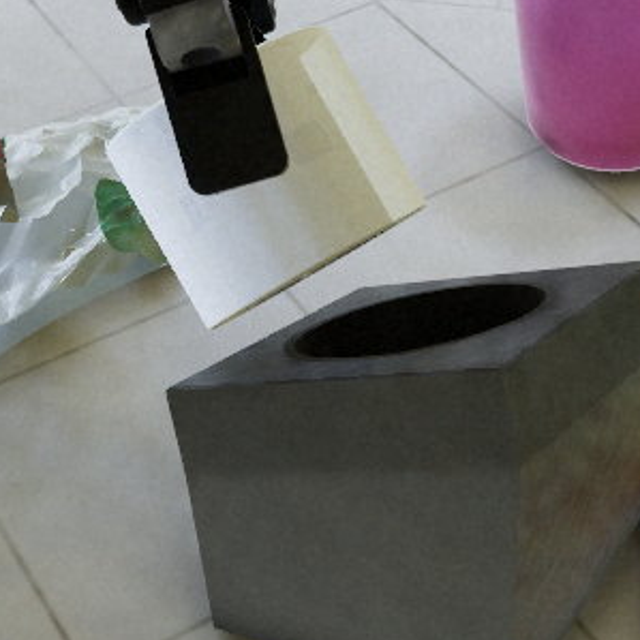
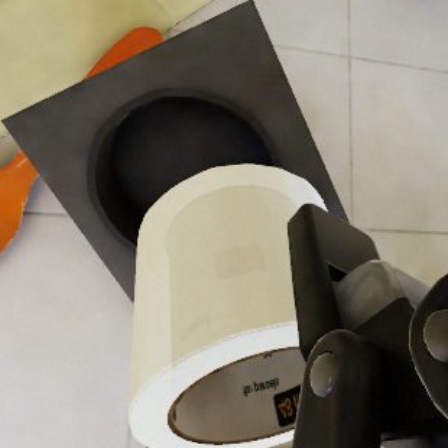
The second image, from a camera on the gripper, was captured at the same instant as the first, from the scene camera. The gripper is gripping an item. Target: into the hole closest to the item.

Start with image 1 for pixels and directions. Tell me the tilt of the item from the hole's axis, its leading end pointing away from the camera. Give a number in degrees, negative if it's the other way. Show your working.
If it were straight, the item would be seen about 81° from end-on
It's seen about 91° from end-on
Its rear end leans 91 - 81 = 10° away from the camera, so its leading end points towards the camera
So: -10
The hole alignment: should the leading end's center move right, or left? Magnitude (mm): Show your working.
Leading end at (319, 268), hole at (419, 319)
Gap along the axis ≈ 16.6 mm
Pushed straight in, it lands at (334, 337)
Its miss has a component of 87.4 px left
Scale that way ≈ 4.3 px/mm
Offset = 87.4 / 4.3 = 20.3 mm
So: right, 20.3 mm
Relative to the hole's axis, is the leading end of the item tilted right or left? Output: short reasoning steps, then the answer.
Leading end at (319, 268)
20 mm back along its center line: (275, 193)
If it were straight, that would be at (300, 184)
The difference has a component of 26.5 px left
At about 4.35 px/mm, that's 26.5 / 4.35 = 6.1 mm
Its rear end leans asin(6.1 / 20) = 18° that way, so its leading end points right
So: right
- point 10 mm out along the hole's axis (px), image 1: (411, 277)
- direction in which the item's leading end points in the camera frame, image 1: [0.50, 0.87, 0.00]
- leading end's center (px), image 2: (236, 238)
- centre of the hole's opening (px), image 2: (186, 185)
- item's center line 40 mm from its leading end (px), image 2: (262, 364)
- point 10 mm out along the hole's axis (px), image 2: (182, 197)
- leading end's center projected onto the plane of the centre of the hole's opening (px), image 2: (238, 214)
